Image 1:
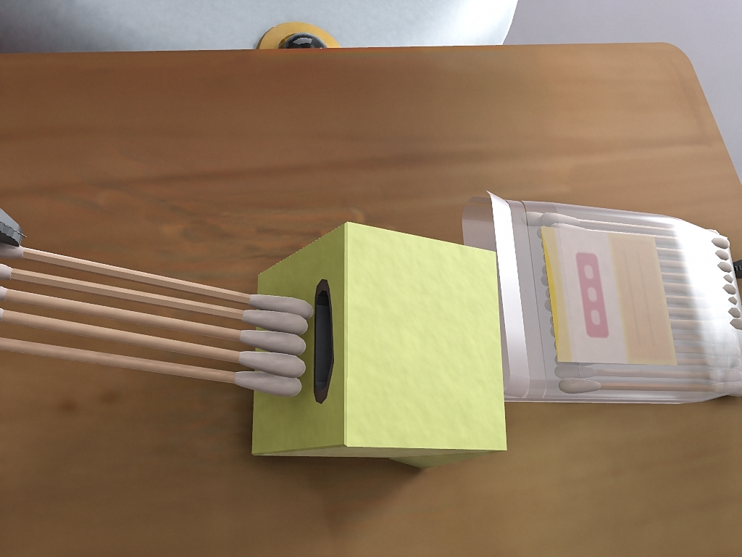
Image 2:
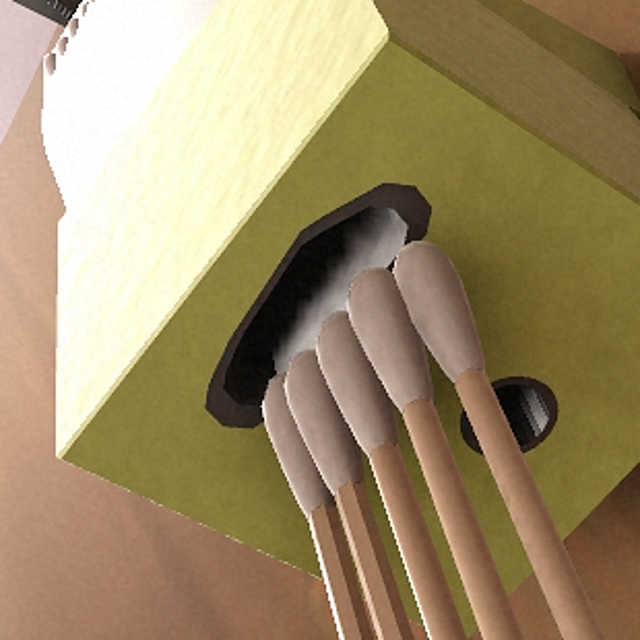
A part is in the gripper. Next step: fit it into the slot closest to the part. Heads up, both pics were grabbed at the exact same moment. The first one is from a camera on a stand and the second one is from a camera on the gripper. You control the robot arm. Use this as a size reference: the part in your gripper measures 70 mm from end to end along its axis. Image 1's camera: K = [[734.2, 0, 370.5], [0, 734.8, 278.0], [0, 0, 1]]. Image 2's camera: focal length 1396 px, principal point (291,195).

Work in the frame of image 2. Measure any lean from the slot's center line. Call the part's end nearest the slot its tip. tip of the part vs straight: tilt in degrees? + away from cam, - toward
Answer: -12°

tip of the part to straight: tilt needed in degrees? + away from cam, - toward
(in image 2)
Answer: +12°

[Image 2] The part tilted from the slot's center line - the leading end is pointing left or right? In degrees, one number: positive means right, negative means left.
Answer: -1

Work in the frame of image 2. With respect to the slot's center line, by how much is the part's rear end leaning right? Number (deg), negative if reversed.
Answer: 1
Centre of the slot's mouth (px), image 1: (323,339)
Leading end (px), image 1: (308,348)
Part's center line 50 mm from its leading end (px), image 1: (45,301)
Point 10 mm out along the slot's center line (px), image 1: (279,334)
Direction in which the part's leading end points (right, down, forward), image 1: [0.92, 0.20, 0.33]
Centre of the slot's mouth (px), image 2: (304,304)
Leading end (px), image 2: (338,312)
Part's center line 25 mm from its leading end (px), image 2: (431,583)
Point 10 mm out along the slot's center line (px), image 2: (325,378)
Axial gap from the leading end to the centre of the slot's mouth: 2.8 mm
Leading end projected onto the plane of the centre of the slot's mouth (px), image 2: (332,293)
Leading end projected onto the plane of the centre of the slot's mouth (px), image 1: (321,349)

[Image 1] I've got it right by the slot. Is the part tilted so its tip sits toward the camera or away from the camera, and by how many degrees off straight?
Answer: Tip toward the camera, 11°

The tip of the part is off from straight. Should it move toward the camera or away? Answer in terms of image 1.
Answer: away
